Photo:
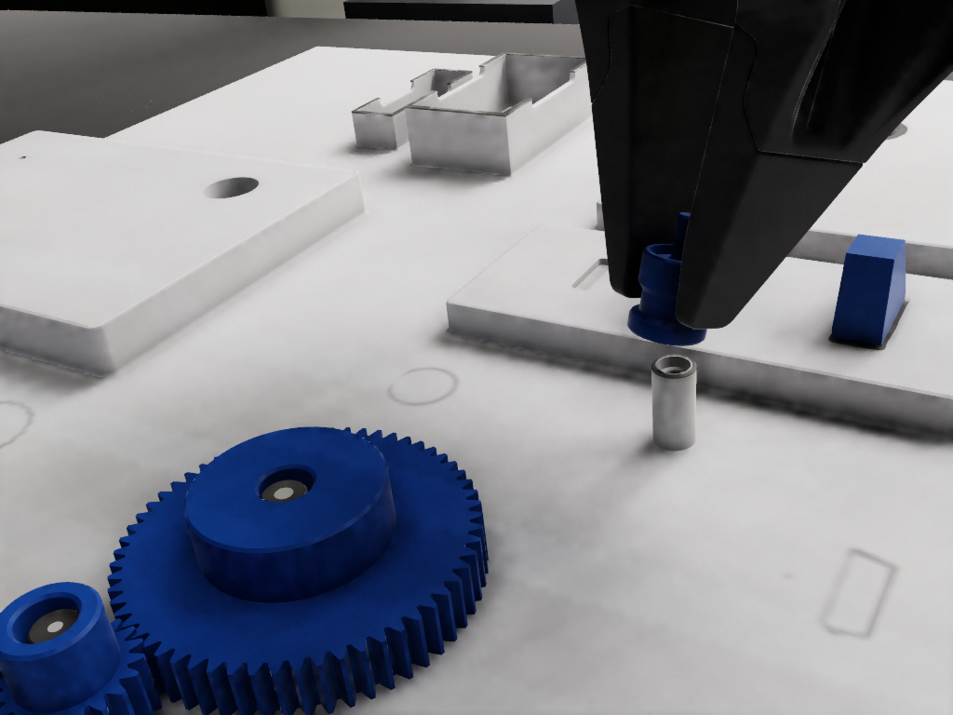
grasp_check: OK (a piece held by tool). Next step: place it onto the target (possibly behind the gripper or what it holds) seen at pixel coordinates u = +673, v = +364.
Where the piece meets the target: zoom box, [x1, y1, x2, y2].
[510, 140, 800, 430]
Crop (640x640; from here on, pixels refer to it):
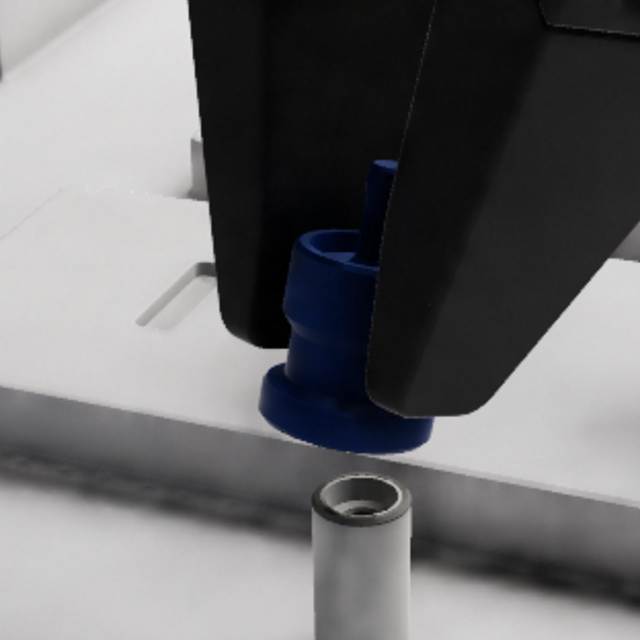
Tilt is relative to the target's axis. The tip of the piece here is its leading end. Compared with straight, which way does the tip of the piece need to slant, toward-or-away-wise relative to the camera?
Away from the camera
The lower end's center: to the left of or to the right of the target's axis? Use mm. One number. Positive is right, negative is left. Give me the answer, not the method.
-1.4
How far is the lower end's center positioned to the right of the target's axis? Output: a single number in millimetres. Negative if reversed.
-1.4
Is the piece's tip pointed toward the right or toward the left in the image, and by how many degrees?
Toward the left, 11°
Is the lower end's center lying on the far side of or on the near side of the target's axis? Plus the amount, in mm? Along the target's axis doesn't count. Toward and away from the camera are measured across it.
near side, 0.8 mm
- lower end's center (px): (343, 425)
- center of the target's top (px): (361, 495)
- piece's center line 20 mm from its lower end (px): (387, 192)
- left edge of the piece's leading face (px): (256, 410)
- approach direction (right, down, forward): [0.10, 0.86, 0.50]
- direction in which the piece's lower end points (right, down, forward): [-0.12, 0.93, 0.36]
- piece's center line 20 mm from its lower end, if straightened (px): (340, 205)
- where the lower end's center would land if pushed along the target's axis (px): (344, 500)
